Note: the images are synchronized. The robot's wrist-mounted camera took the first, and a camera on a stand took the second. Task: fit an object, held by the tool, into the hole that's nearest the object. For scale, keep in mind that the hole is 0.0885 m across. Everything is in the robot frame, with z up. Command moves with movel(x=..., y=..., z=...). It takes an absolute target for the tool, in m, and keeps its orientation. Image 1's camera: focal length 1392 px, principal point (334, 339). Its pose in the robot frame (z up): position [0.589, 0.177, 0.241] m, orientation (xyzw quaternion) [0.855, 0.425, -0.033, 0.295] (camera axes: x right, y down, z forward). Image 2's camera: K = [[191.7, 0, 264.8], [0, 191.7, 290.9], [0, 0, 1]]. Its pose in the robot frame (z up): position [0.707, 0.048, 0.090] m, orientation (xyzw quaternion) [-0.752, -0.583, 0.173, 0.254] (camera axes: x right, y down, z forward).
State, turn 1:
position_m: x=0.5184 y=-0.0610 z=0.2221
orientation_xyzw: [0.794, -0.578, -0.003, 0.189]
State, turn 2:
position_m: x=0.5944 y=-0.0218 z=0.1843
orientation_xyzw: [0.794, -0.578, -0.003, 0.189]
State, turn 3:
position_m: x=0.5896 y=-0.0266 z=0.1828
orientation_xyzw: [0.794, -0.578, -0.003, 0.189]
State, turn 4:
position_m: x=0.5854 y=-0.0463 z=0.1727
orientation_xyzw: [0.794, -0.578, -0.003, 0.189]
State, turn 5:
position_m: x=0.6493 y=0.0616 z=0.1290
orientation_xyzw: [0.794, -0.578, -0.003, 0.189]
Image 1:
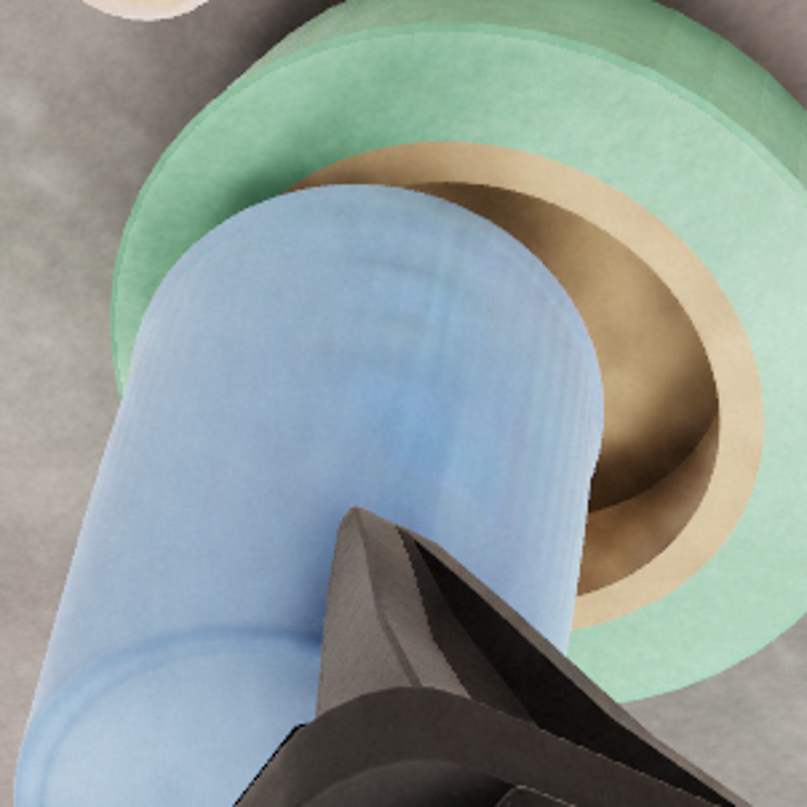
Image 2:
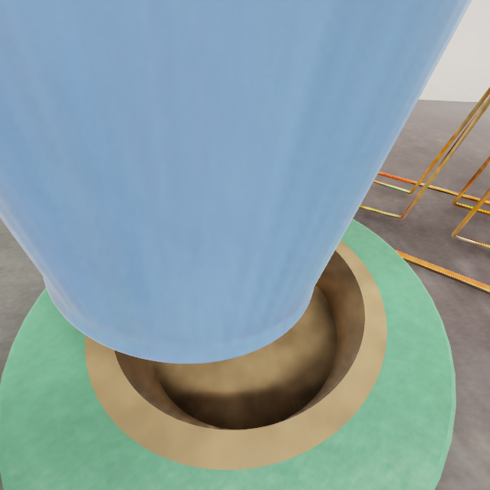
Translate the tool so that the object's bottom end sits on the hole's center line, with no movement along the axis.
movel(x=0.6624, y=0.0723, z=0.1290)
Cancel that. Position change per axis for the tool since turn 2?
x=0.0549 y=0.0834 z=-0.0553
